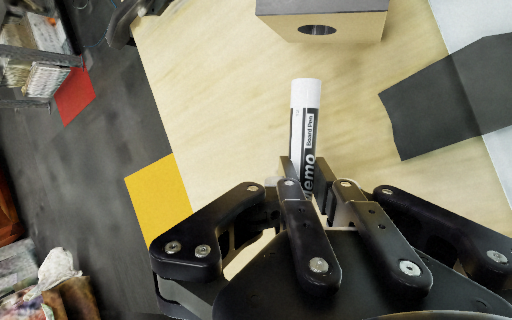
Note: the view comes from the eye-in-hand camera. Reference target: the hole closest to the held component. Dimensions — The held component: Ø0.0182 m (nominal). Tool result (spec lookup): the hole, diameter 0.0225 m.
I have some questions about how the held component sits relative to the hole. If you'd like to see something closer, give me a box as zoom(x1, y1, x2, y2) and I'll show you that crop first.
zoom(230, 0, 440, 210)
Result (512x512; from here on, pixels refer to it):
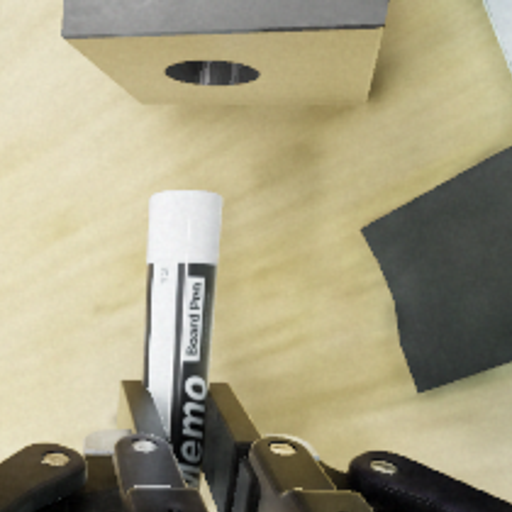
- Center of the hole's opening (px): [211, 73]
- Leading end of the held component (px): [186, 196]
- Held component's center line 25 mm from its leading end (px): [180, 295]
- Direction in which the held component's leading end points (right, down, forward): [0.04, -0.99, -0.13]
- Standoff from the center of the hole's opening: 28 mm
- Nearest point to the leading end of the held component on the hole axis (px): [195, 196]
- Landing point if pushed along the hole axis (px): [201, 75]
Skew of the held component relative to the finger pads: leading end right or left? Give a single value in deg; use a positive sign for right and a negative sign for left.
0
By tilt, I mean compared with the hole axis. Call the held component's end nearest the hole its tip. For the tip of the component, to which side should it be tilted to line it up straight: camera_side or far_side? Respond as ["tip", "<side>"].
["tip", "camera_side"]
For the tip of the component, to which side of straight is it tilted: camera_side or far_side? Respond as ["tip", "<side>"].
["tip", "far_side"]
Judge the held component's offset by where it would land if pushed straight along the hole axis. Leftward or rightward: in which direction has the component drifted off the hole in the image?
Leftward
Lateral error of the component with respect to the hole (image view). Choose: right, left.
Left
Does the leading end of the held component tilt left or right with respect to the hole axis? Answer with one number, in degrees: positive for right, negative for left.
-4
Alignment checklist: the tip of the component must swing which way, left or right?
right
